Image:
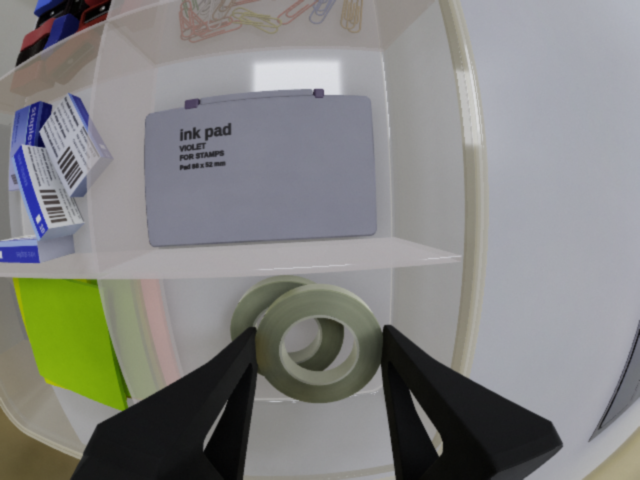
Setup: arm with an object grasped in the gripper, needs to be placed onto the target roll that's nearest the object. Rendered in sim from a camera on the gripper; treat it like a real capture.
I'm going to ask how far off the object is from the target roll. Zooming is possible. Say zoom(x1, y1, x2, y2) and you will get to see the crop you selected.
zoom(190, 180, 490, 480)
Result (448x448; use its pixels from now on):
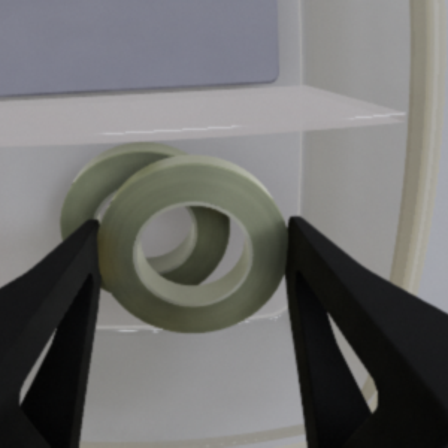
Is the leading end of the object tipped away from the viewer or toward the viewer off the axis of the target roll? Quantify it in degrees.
Away, 4 degrees
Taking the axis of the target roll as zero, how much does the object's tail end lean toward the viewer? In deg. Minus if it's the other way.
+4
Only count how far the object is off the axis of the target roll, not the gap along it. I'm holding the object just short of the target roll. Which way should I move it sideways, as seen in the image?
Left.
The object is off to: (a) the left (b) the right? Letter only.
b
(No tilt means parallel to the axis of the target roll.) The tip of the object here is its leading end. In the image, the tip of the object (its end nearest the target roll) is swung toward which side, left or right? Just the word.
right
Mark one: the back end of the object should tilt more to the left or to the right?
right
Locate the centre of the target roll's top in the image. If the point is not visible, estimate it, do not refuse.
(144, 232)
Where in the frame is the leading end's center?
(192, 241)
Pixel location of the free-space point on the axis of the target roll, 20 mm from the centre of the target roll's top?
(142, 267)
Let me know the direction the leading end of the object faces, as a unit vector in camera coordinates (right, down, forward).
[-0.01, -0.07, 1.00]
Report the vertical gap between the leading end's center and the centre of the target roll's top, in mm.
6.8 mm
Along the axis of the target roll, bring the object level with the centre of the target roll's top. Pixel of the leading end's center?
(190, 231)
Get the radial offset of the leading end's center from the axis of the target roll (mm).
13.9 mm
